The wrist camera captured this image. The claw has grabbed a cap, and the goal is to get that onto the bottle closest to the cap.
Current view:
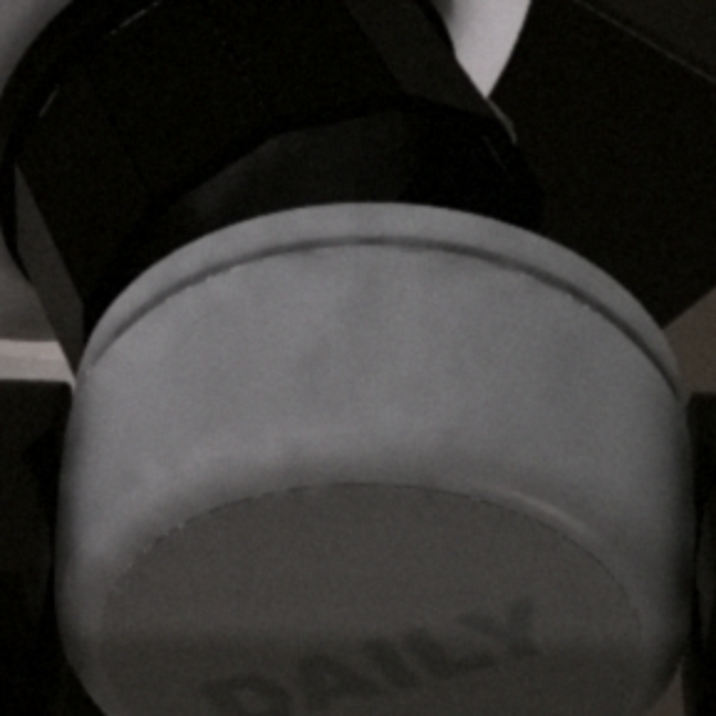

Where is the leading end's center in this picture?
(381, 419)
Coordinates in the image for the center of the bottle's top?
(319, 295)
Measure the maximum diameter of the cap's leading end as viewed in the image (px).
611
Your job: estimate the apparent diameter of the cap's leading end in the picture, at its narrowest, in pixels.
405
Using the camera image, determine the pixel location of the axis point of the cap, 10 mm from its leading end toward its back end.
(376, 540)
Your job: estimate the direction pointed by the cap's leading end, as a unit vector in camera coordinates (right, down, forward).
[0.01, -0.68, 0.74]
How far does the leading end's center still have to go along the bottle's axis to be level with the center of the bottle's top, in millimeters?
10 mm
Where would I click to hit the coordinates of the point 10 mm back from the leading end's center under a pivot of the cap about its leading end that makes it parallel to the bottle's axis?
(445, 530)
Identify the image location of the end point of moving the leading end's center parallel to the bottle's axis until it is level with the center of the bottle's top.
(322, 318)
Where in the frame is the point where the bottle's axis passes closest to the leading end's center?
(378, 396)
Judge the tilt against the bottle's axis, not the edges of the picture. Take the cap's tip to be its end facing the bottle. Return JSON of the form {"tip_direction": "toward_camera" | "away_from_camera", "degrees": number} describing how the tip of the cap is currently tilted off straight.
{"tip_direction": "away_from_camera", "degrees": 10}
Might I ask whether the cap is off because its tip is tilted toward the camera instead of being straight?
No
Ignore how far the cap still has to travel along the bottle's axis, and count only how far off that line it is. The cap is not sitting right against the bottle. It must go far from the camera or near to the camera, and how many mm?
Near to the camera, by 2 mm.
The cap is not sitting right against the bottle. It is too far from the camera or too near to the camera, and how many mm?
Too far from the camera, by 2 mm.
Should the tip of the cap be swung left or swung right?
It should be swung left.
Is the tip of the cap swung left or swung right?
It's swung right.
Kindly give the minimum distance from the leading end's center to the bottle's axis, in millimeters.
2
